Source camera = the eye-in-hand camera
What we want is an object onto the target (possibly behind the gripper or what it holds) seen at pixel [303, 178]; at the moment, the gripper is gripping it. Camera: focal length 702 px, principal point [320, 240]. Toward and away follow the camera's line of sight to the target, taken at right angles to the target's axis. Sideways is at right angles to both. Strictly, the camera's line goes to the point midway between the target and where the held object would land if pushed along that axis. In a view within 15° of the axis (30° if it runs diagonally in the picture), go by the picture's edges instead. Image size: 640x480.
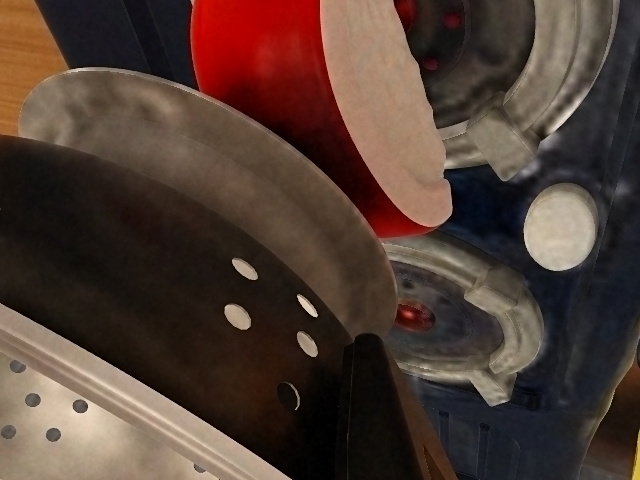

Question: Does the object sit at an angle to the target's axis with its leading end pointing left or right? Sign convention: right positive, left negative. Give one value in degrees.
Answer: 1

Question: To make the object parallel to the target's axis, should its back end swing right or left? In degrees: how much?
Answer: right, 1°

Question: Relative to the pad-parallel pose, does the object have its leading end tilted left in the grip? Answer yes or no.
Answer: no

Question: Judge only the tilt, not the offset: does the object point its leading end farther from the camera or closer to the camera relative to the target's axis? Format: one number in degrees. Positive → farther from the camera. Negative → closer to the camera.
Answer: -1

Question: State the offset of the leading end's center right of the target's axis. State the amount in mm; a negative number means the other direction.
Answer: -8.6

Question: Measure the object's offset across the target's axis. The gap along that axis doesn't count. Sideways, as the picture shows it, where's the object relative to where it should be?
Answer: Too far left
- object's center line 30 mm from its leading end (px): [87, 416]
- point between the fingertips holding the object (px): [354, 395]
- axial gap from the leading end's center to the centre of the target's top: 16.7 mm
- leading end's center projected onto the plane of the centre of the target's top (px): [253, 157]
